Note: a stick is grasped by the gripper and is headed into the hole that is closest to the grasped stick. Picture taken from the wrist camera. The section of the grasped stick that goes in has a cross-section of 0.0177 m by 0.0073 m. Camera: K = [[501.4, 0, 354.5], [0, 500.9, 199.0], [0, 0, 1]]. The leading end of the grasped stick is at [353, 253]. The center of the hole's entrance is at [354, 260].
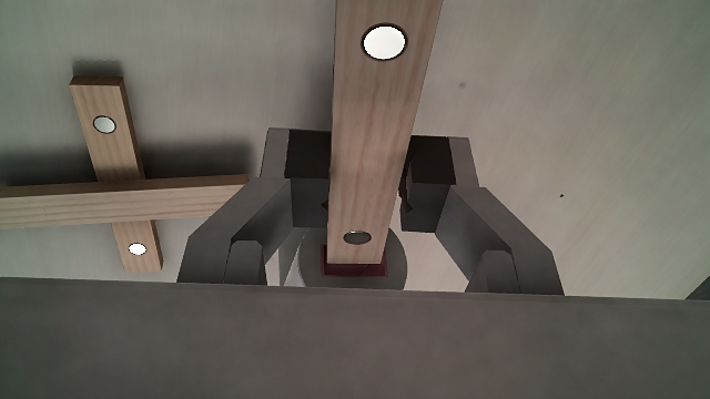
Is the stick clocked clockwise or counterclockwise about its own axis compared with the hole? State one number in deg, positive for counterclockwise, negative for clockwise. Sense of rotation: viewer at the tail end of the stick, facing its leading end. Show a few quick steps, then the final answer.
Across its leading end, its midline runs from [326, 253] to [380, 254]
Matched to the hole, that would run from [326, 255] to [379, 252]
So it's rolled about 4° clockwise
So: -4
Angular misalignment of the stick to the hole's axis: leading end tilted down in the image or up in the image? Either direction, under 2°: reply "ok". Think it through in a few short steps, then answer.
Leading end at [353, 253]
50 mm back along its center line: [365, 160]
If it were straight, that would be at [401, 181]
The difference has a component of 18.7 px up in the image
At about 3.53 px/mm, that's 18.7 / 3.53 = 5.3 mm
Its tail end leans asin(5.3 / 50) = 6° that way, so its leading end points down in the image
So: Down
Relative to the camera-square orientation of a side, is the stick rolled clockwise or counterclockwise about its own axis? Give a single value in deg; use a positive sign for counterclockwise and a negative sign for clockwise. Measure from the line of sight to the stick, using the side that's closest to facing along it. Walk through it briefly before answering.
Across its leading end, its midline runs from [326, 253] to [380, 254]
Square to the camera, that would run from [327, 250] to [380, 257]
So it's rolled about 7° counterclockwise
So: 7
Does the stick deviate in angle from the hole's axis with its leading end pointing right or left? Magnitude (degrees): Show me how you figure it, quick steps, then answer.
Leading end at [353, 253]
50 mm back along its center line: [365, 160]
If it were straight, that would be at [401, 181]
The difference has a component of 35.4 px left
At about 3.96 px/mm, that's 35.4 / 3.96 = 8.9 mm
Its tail end leans asin(8.9 / 50) = 10° that way, so its leading end points right
So: Right, 10°
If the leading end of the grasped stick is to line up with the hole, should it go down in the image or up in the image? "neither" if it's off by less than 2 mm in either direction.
neither
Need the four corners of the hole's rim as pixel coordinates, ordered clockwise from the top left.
[323, 245], [382, 247], [385, 276], [324, 275]
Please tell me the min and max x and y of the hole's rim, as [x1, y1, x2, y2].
[323, 245, 385, 276]
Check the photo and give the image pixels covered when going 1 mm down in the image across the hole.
2.8
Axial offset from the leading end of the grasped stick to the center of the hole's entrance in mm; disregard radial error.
5.9 mm
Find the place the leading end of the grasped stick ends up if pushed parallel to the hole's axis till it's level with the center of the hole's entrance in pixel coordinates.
[349, 260]
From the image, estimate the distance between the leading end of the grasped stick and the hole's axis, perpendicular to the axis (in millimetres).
1.7 mm
